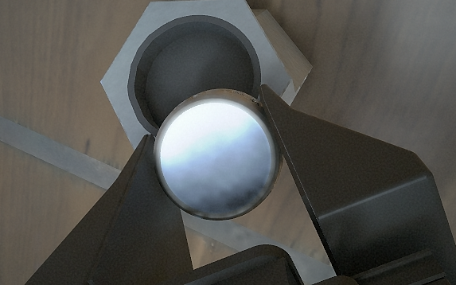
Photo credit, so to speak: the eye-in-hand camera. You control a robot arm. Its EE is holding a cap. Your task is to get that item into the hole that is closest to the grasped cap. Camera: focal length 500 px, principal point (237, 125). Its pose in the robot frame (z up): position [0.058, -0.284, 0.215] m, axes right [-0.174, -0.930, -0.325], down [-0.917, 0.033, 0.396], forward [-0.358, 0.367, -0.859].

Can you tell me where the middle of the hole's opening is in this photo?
(192, 80)
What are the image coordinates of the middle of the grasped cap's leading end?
(222, 150)
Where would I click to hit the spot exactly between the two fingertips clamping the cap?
(214, 124)
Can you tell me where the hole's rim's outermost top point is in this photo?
(193, 21)
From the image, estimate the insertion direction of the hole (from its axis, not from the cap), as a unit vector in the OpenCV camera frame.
[0.16, 0.16, 0.97]
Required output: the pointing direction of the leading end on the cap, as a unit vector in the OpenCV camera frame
[0.09, -0.09, 0.99]
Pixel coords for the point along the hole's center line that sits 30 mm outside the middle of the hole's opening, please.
(169, 55)
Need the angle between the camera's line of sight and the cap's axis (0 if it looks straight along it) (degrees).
10
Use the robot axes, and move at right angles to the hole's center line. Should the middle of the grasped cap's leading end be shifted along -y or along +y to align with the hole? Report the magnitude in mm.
14 mm +y
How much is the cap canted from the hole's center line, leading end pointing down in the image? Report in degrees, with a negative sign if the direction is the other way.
-14
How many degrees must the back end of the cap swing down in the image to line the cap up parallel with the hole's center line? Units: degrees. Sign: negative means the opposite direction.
-14
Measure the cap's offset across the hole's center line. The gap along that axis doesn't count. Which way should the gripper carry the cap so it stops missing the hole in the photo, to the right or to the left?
It should carry it to the left.
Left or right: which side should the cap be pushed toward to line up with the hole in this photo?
left
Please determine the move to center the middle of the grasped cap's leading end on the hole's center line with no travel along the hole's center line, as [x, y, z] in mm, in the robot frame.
[24.8, 14.1, -12.0]
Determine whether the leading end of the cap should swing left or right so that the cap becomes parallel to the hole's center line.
Right
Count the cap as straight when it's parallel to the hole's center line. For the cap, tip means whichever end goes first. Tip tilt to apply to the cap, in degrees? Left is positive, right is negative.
-4°
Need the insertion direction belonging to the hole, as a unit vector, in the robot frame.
[-0.52, 0.22, -0.82]
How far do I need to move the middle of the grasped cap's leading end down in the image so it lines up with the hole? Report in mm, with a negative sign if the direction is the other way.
-28
